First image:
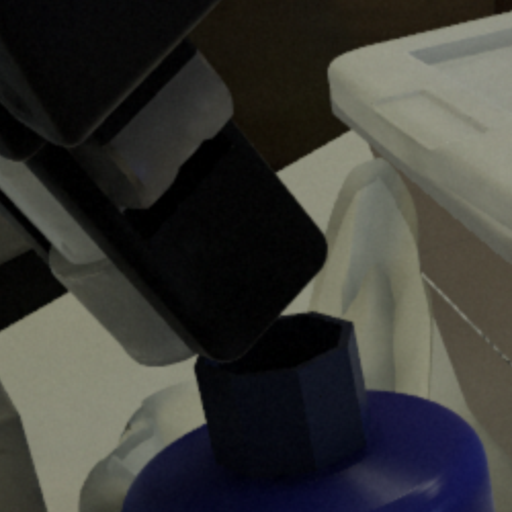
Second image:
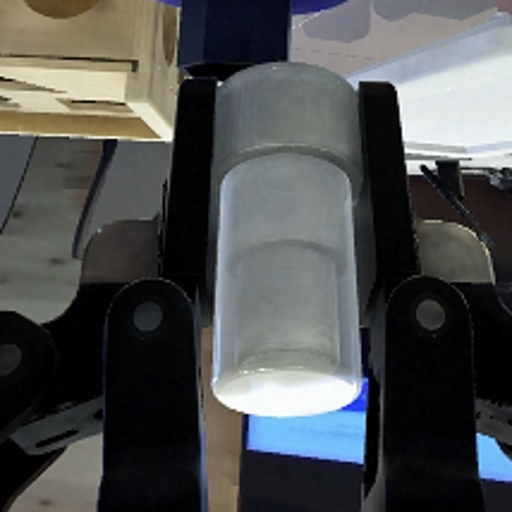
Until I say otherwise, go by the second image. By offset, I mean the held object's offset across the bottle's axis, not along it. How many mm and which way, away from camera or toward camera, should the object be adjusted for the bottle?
2.8 mm away from the camera.
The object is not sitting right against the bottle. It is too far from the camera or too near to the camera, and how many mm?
Too near to the camera, by 2.8 mm.
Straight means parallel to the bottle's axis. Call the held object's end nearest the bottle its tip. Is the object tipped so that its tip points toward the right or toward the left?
Its tip points toward the left.
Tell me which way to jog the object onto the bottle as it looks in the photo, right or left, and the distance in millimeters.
Left, 10.0 millimeters
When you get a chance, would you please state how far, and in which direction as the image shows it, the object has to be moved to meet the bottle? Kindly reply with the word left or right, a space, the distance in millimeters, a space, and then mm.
left 10.0 mm
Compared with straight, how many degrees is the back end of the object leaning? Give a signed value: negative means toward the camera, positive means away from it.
-28°
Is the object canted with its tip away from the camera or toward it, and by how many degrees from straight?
Tip away from the camera, 28°
